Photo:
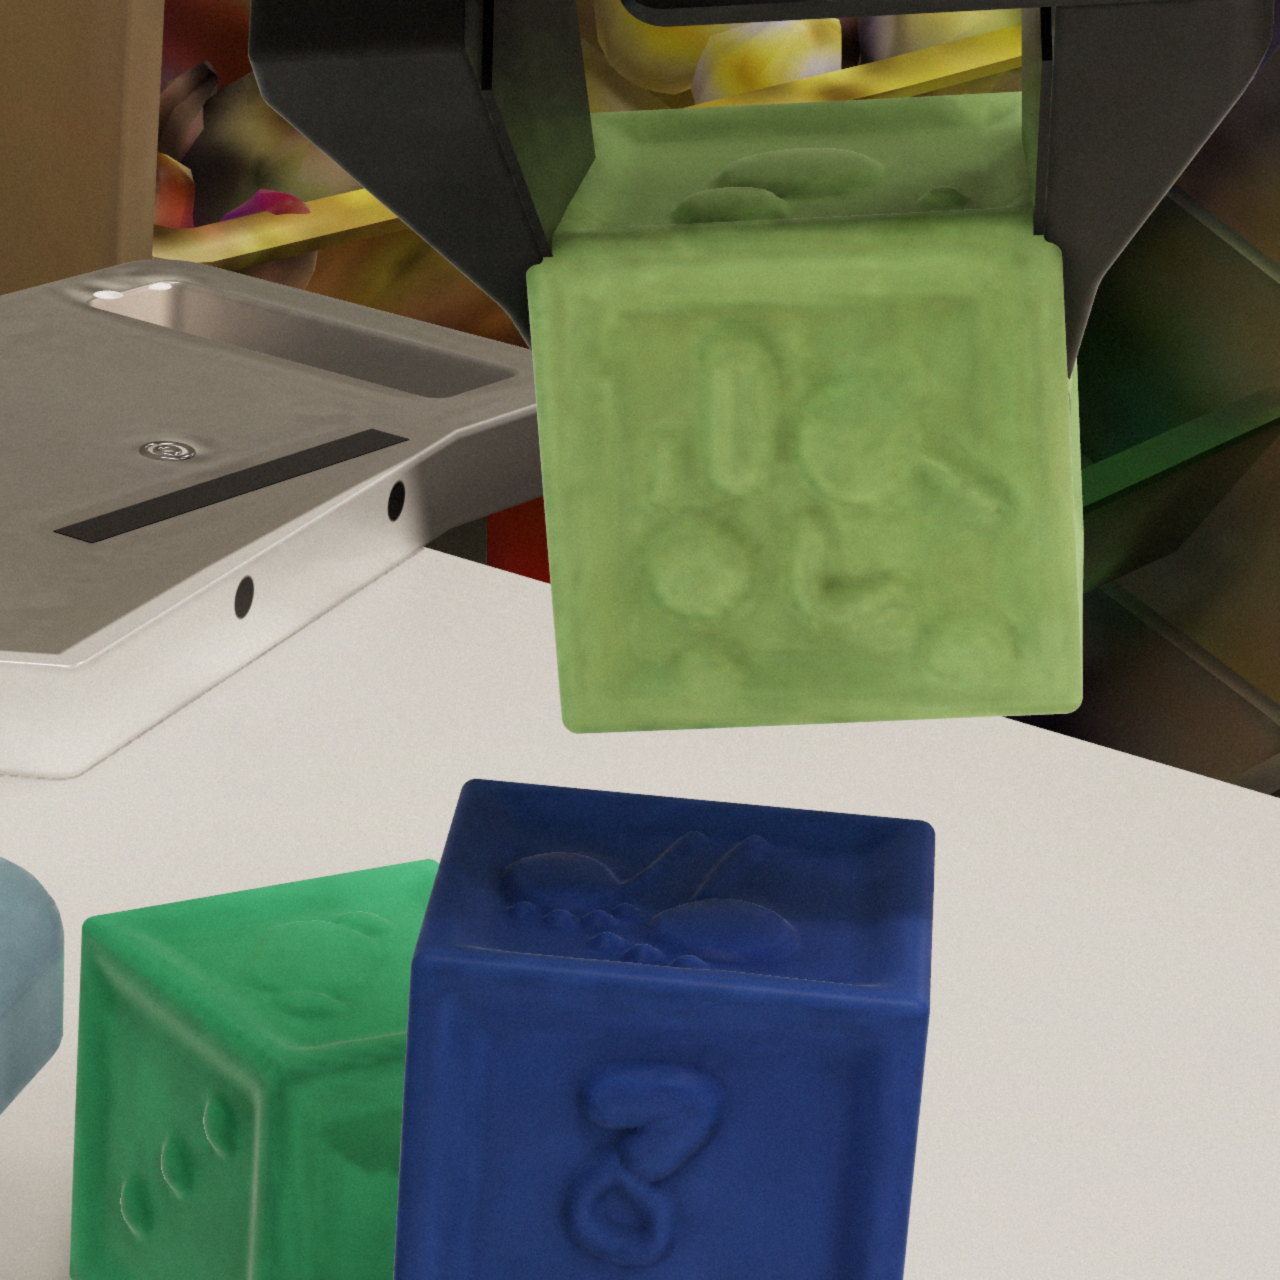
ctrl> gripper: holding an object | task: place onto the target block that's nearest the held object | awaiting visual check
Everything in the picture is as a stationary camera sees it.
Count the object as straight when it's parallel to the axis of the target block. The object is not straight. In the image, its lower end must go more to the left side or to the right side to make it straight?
left
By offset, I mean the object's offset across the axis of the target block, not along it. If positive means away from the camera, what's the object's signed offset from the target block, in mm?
+14.1 mm
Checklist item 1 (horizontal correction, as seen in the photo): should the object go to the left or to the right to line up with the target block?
Left
